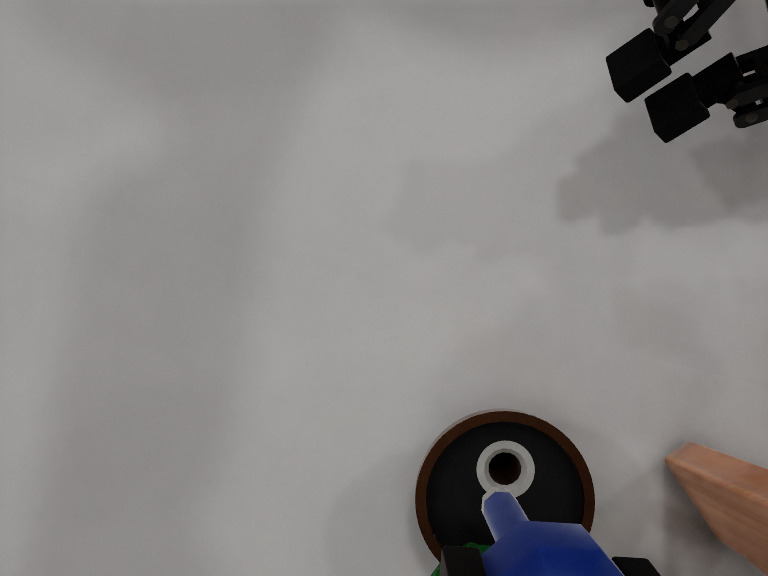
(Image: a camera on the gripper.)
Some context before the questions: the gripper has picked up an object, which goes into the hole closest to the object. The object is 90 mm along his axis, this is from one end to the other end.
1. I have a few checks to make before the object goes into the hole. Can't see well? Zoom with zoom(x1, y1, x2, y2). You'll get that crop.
zoom(410, 406, 580, 576)
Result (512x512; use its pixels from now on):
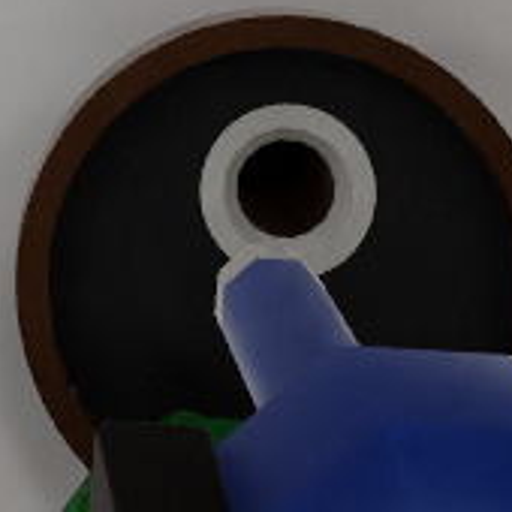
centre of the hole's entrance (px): (287,192)
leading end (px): (262,287)
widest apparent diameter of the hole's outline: 122 px
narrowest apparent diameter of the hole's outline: 118 px
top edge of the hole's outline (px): (287,131)
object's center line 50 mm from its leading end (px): (363,480)
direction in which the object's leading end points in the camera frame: [-0.03, -0.06, 1.00]
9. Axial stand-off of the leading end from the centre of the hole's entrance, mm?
Unclear when looking along the axis: probably 62 to 97 mm. A side view would help.
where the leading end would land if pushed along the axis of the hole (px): (209,172)
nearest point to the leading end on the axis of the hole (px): (362,313)
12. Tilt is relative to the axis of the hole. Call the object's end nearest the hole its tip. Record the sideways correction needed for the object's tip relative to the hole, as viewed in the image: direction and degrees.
Right, 4°
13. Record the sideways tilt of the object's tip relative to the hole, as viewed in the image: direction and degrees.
Left, 4°
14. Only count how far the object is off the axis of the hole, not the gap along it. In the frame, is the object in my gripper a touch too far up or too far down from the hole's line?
up
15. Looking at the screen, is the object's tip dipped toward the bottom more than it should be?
No
